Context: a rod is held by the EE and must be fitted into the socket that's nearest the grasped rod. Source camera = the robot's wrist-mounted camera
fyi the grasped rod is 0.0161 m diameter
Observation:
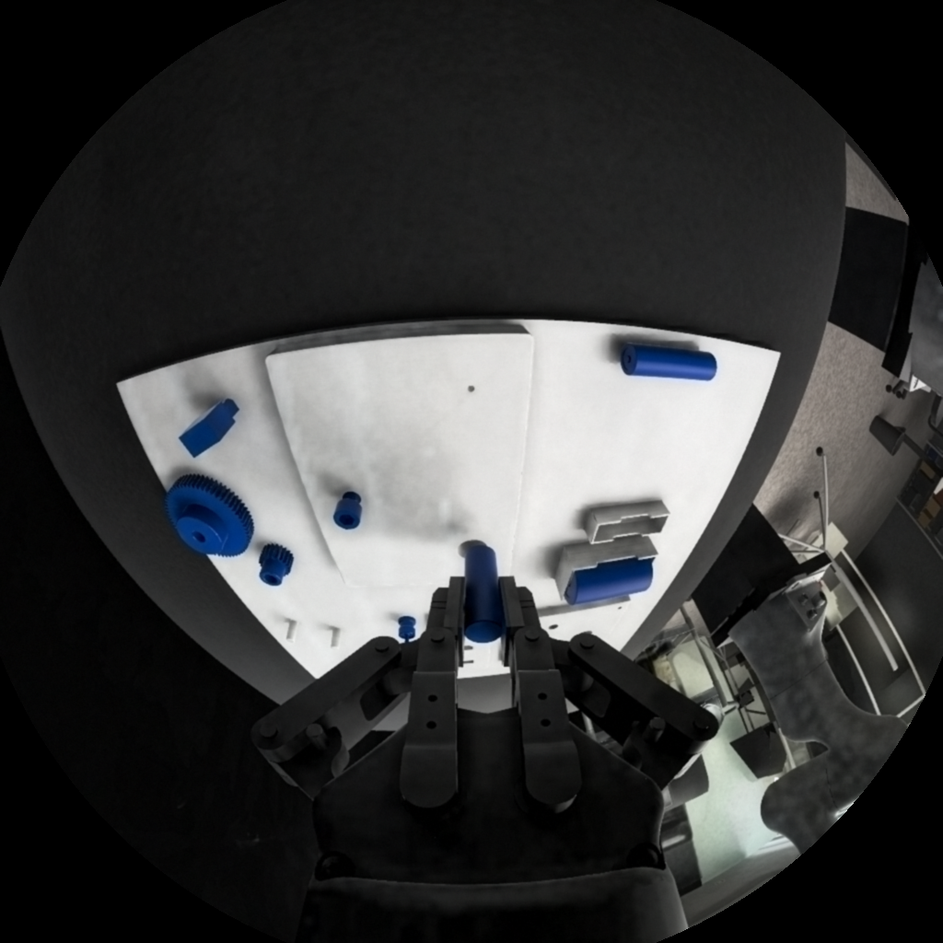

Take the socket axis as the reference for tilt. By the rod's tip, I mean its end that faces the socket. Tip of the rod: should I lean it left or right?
Left.

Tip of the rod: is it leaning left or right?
Right.

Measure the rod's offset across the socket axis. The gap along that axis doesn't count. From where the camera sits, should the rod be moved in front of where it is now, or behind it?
behind

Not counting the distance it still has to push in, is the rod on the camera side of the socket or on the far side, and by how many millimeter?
On the camera side, 10 mm.

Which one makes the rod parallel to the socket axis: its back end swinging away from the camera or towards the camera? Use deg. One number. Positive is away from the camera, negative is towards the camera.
12

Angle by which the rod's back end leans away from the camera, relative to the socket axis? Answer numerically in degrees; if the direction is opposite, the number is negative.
-12

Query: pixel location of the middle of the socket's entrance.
(472, 549)

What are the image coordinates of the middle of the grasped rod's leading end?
(480, 556)

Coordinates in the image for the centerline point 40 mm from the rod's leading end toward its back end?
(482, 616)

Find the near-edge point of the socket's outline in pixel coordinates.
(470, 540)

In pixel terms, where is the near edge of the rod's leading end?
(478, 544)

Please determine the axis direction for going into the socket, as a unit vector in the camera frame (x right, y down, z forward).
[-0.10, -0.61, 0.79]

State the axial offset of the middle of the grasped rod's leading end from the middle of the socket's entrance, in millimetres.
14 mm

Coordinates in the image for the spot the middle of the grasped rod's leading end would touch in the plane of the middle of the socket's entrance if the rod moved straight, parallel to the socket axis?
(477, 537)

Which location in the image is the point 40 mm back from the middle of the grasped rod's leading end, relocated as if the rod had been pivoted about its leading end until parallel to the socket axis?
(490, 625)

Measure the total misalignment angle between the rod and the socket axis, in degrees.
12°
